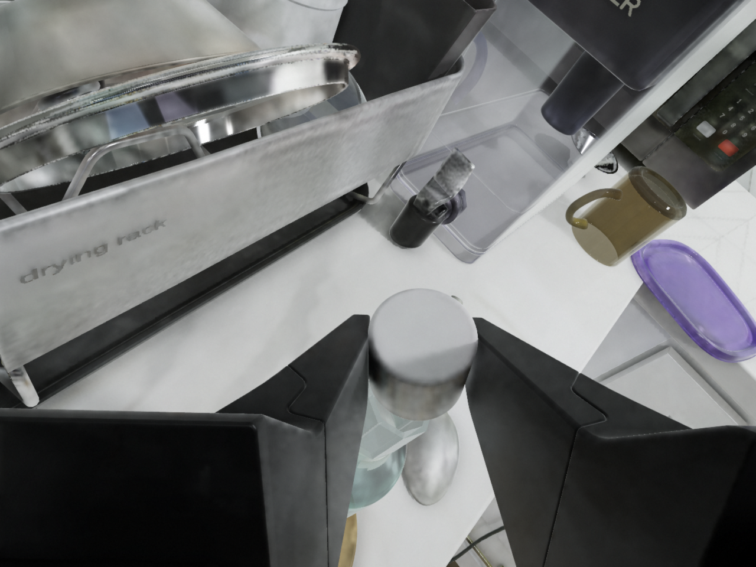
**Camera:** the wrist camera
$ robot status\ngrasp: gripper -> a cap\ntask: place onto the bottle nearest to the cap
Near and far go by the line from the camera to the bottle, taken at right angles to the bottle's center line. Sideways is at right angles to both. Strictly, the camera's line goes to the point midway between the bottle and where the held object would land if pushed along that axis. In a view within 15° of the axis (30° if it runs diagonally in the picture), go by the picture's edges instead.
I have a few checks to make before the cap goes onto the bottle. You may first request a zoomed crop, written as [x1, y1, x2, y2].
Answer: [340, 280, 520, 460]
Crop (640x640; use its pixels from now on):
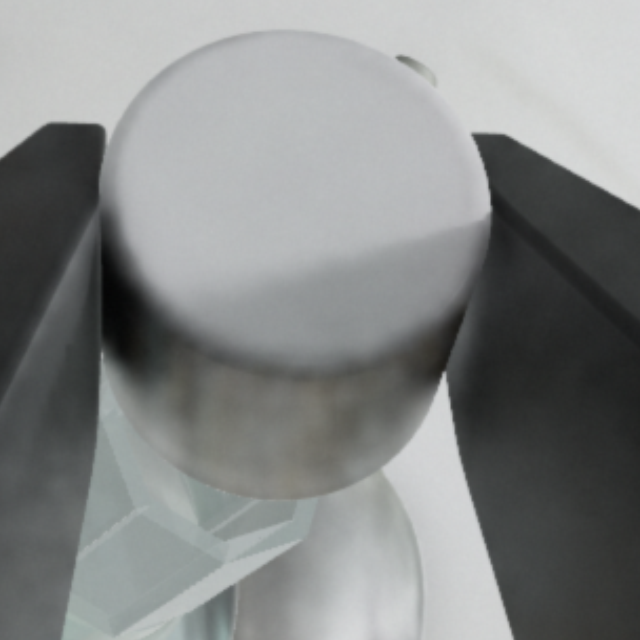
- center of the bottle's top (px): [218, 431]
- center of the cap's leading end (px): [270, 334]
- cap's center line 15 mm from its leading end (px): [287, 233]
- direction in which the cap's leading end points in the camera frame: [0.00, 0.57, 0.82]
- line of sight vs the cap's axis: 24°
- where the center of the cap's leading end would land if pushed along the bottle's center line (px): [223, 373]
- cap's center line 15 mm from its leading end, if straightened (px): [391, 232]

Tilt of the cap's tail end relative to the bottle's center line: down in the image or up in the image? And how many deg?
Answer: 15° up

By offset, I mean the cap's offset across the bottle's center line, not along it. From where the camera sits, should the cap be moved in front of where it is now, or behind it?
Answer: in front

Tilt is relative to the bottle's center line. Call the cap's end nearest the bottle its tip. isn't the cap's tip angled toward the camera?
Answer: no

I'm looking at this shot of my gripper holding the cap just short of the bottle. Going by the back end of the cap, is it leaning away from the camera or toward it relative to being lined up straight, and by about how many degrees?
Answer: Toward the camera, 22°
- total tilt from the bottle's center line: 26°
